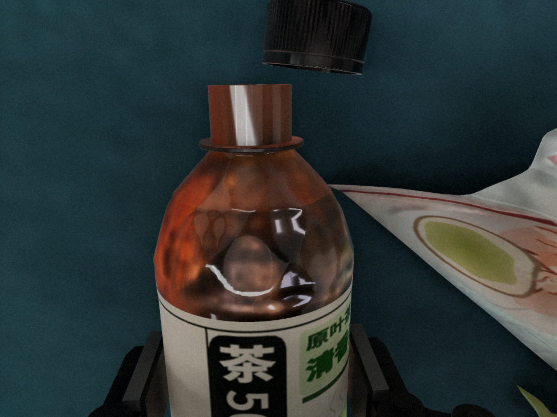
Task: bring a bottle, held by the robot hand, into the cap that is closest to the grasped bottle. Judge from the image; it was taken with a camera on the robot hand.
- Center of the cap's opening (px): [311, 69]
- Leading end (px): [249, 84]
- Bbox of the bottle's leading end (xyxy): [207, 84, 291, 85]
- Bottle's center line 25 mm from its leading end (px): [252, 166]
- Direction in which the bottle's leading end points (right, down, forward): [-0.01, -0.95, -0.30]
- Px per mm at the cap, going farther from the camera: 0.3
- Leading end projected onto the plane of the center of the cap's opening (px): [251, 62]

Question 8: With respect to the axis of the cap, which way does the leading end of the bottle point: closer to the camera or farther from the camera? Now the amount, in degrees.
0 deg

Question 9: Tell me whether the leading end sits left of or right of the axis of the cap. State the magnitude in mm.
17.9 mm left

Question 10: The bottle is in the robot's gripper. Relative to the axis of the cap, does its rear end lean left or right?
Right

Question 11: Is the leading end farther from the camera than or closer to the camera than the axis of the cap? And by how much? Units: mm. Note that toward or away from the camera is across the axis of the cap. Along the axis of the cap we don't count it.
Hard to tell from this view: somewhere between 5.0 mm closer and 11.0 mm farther. A closer look or another angle would help.
